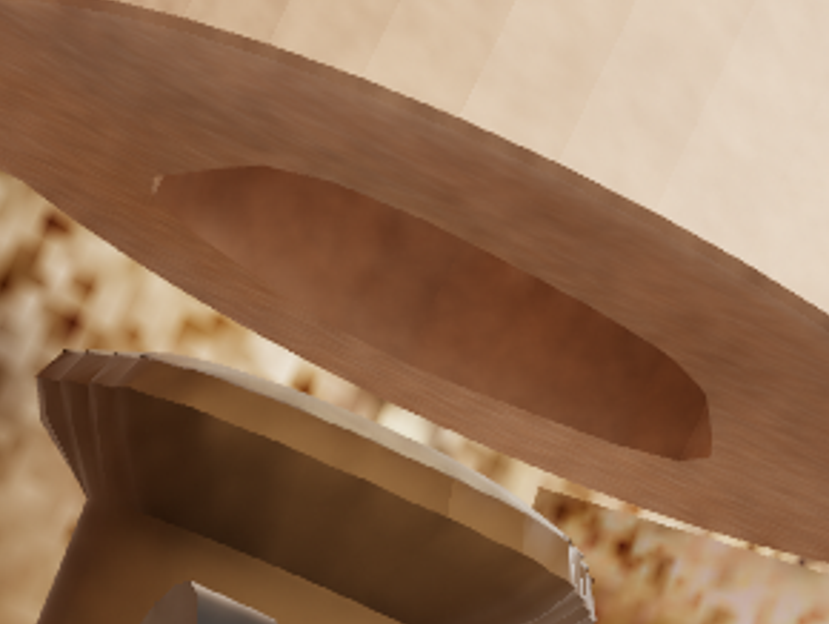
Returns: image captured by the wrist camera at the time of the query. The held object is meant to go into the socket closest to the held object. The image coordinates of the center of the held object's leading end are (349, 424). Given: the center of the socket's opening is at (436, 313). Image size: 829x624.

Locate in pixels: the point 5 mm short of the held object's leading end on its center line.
(326, 478)
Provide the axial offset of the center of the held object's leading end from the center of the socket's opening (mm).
13.6 mm
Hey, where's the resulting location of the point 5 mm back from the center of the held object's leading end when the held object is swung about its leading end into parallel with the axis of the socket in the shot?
(323, 477)
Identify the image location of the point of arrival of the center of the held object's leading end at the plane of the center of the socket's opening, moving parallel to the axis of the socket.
(417, 284)
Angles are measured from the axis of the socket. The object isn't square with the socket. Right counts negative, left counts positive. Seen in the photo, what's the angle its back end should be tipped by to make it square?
3°
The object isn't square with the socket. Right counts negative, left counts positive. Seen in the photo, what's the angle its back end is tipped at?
-3°
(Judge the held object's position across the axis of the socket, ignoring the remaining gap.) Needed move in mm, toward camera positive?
-7.1 mm
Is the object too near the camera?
Yes
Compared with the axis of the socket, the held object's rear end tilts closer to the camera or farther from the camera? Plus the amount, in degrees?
farther, 1°
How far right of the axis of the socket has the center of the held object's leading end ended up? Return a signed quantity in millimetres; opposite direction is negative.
-2.6
